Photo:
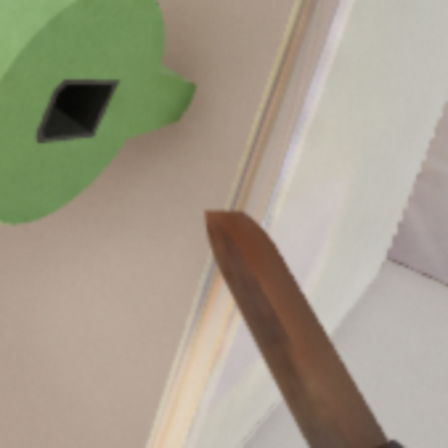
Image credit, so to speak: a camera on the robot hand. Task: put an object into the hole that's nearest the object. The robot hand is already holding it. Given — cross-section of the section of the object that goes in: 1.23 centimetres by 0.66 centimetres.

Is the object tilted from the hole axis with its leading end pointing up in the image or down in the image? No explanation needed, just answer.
up
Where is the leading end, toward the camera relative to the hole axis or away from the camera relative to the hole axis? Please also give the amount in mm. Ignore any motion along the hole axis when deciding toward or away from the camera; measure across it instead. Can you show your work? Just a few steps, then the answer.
Leading end at (222, 210), hole at (77, 110)
Gap along the axis ≈ 33.9 mm
Pushed straight in, it lands at (77, 110)
Its miss has a component of 0.3 px away from the camera
Scale that way ≈ 2.65 px/mm
Offset = 0.3 / 2.65 = 0.1 mm
So: 0.1 mm away
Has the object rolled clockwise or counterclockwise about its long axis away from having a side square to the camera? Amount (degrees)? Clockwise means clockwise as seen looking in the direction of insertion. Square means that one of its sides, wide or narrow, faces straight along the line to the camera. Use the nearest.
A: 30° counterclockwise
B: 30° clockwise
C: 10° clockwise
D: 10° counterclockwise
A
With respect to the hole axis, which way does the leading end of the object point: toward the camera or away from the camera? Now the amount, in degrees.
5° away
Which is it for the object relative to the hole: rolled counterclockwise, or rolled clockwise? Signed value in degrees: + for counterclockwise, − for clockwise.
0
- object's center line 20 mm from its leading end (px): (277, 315)
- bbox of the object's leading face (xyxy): [198, 208, 245, 213]
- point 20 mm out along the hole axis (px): (159, 167)
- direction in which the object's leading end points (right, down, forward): [-0.46, -0.81, 0.36]
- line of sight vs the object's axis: 72°
